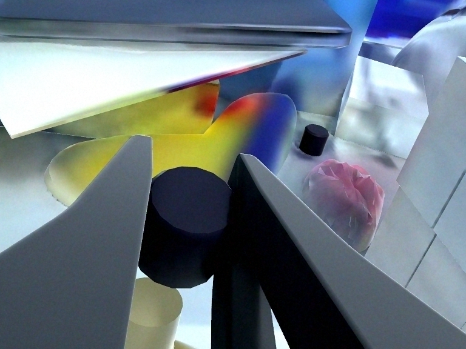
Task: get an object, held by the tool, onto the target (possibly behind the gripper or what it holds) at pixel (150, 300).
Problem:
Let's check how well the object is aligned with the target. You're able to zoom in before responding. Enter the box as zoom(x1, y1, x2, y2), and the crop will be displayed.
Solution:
zoom(70, 119, 300, 349)
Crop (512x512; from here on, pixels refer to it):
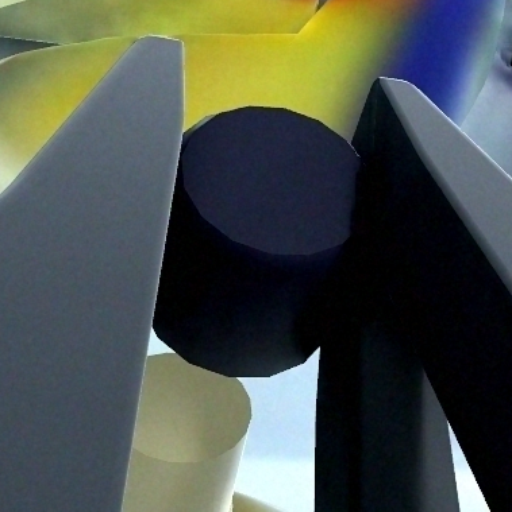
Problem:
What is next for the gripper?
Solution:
Swing the object's rear end 4 degrees to the left and 13 degrees further from the camera, pivoting on its bottom. Move the object 2.6 mm to the left and 2.0 mm nearer to the camera. Then guide it straight on.
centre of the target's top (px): (179, 404)
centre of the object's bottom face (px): (237, 294)
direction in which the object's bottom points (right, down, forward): [-0.27, 0.67, 0.69]
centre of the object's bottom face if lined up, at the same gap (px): (199, 305)
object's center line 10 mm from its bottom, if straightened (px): (260, 190)
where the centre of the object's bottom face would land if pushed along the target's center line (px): (216, 392)
